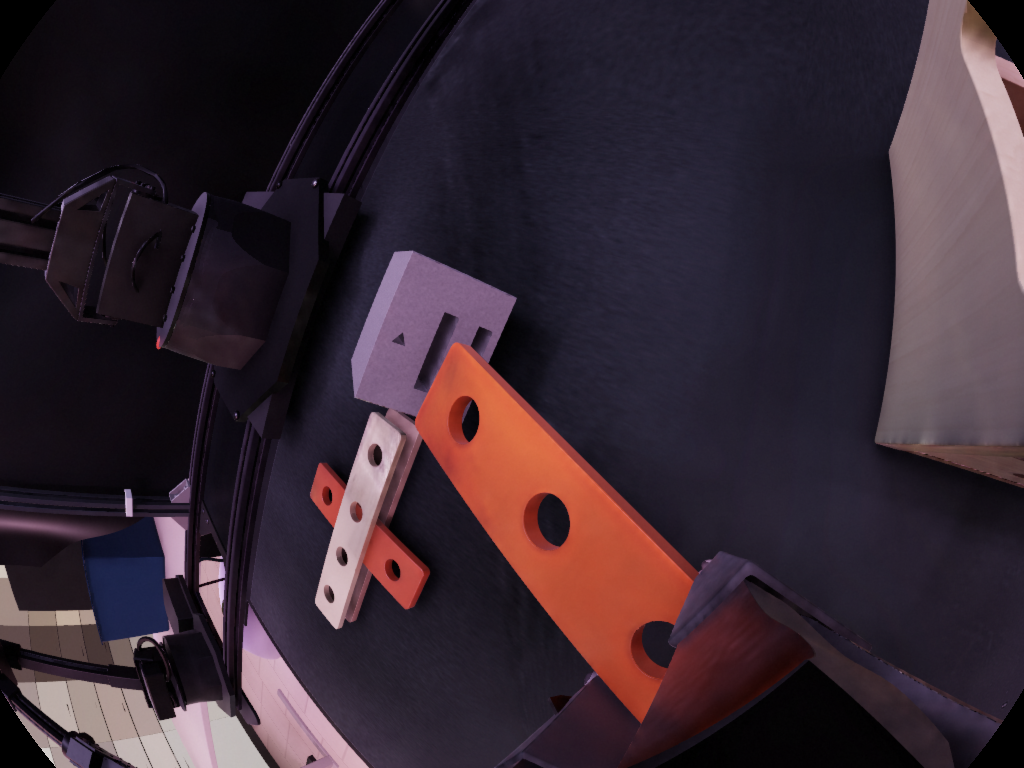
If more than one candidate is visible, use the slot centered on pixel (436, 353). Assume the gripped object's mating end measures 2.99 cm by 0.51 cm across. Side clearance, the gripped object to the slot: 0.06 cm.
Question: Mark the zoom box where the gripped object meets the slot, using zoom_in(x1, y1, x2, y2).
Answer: zoom_in(250, 160, 760, 670)
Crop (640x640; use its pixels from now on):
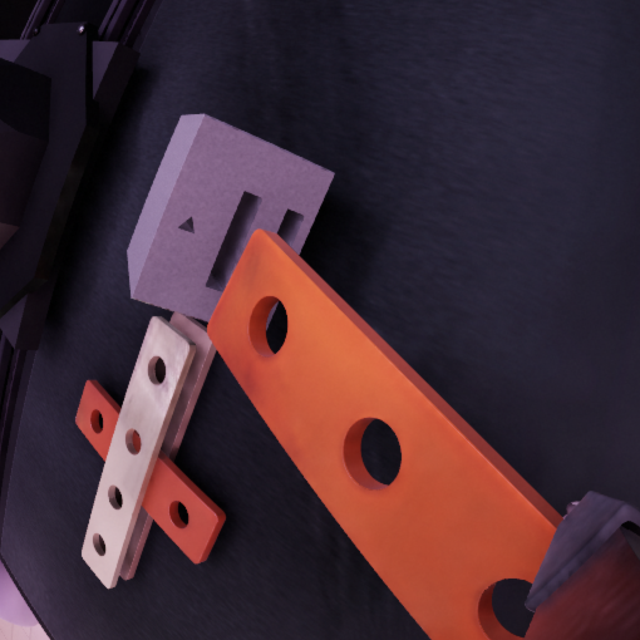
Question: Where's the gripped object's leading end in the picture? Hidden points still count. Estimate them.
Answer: x=237, y=281
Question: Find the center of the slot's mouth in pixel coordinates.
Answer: x=233, y=242
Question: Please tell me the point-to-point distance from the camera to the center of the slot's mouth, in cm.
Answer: 15.5 cm
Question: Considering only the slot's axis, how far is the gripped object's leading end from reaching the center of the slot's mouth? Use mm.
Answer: 34.3 mm
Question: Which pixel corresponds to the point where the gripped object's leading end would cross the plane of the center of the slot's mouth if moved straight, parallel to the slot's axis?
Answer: x=211, y=246
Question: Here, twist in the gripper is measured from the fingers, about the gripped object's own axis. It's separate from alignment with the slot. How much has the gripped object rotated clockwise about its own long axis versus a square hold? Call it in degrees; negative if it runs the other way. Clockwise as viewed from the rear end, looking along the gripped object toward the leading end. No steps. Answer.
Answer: -1
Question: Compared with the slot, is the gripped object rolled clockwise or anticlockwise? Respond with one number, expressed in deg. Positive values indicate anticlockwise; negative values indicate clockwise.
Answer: 2
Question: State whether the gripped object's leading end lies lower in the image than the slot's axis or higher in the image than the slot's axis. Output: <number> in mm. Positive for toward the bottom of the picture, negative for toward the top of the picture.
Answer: 0.6
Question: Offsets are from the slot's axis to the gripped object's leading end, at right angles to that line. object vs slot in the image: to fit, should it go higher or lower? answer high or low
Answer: high
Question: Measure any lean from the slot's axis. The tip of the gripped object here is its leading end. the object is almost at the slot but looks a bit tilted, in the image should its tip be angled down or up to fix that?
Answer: its tip should be angled down.
